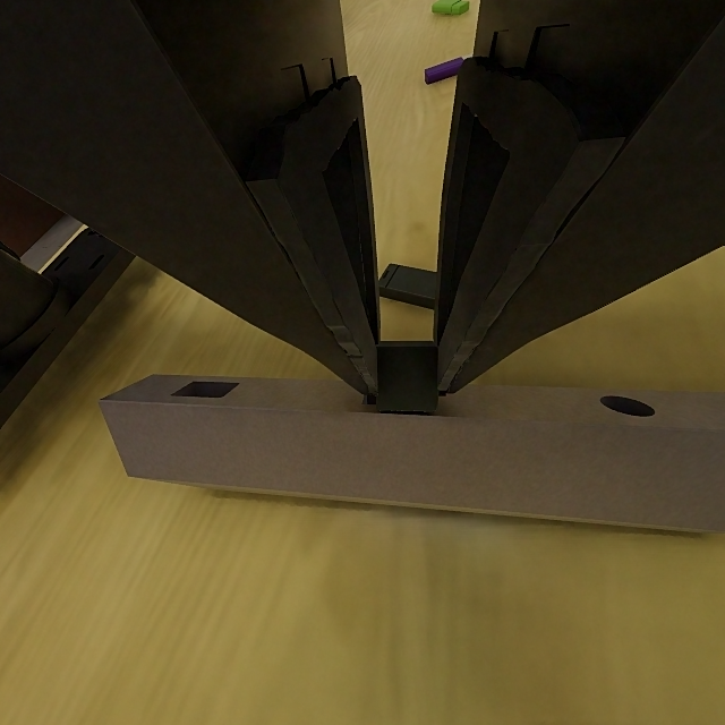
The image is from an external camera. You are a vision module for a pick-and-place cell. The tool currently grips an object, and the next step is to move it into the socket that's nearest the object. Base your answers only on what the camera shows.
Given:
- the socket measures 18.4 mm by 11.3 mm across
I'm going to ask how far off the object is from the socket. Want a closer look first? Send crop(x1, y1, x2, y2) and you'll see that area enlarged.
crop(320, 320, 510, 510)
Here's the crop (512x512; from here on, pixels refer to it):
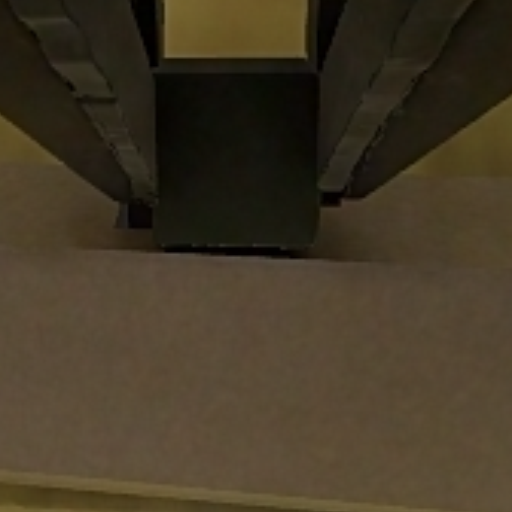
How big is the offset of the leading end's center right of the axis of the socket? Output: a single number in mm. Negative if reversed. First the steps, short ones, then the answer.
Leading end at [234, 230], socket at [201, 207]
Gap along the axis ≈ 0.8 mm
Pushed straight in, it lands at [233, 236]
Its miss has a component of 33.0 px right
Scale that way ≈ 9.29 px/mm
Offset = 33.0 / 9.29 = 3.6 mm
=> 3.6
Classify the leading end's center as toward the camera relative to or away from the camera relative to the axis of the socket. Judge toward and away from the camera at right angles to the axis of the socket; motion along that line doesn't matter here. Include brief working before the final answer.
Leading end at [234, 230], socket at [201, 207]
Gap along the axis ≈ 0.8 mm
Pushed straight in, it lands at [233, 236]
Its miss has a component of 28.4 px toward the camera
Scale that way ≈ 4.43 px/mm
Offset = 28.4 / 4.43 = 6.4 mm
=> Toward
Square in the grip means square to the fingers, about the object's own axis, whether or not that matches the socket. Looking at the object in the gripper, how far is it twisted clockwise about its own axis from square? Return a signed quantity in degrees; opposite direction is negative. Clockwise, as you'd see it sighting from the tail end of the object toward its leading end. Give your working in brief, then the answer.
Across its leading end, its midline runs from [157, 228] to [313, 232]
Square in the fingers, that would run from [157, 228] to [313, 232]
So it's rolled about 0°
=> 0
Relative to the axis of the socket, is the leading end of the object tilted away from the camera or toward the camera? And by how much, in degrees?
Toward, 6 deg
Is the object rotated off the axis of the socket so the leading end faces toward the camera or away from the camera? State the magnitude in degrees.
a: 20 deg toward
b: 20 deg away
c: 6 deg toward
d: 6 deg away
c
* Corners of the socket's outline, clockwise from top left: [127, 182], [281, 187], [287, 235], [113, 228]
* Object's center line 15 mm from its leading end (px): [234, 89]
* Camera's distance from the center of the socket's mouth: 8.8 cm
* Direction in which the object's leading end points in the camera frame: [0.04, 0.97, 0.25]
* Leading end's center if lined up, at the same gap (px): [201, 201]
